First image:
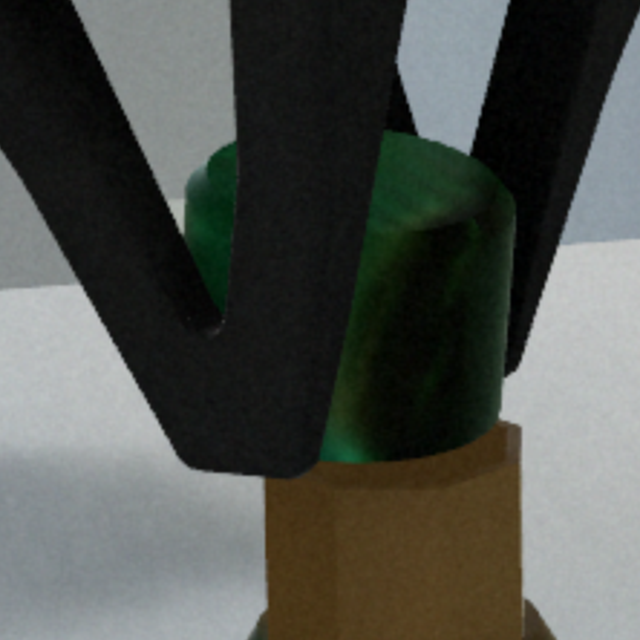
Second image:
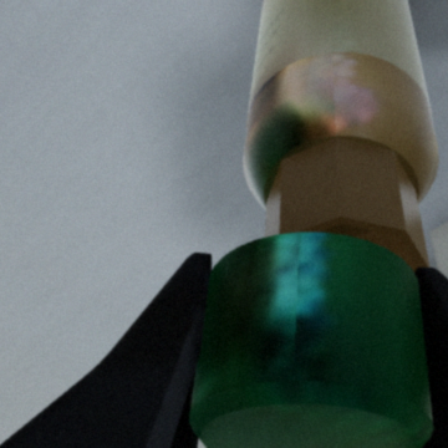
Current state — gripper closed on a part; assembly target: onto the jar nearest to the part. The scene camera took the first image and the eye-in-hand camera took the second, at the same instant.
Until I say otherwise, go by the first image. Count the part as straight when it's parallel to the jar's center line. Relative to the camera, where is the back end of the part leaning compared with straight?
Toward the camera

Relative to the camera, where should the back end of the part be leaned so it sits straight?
Away from the camera

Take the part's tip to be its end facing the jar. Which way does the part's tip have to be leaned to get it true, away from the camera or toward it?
Toward

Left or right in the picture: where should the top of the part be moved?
Left

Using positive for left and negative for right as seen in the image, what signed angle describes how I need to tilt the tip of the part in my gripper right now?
-6°

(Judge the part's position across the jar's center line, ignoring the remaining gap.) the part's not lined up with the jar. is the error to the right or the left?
to the left

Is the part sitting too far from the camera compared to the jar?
No

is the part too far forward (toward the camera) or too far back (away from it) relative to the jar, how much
too far forward, 3 mm
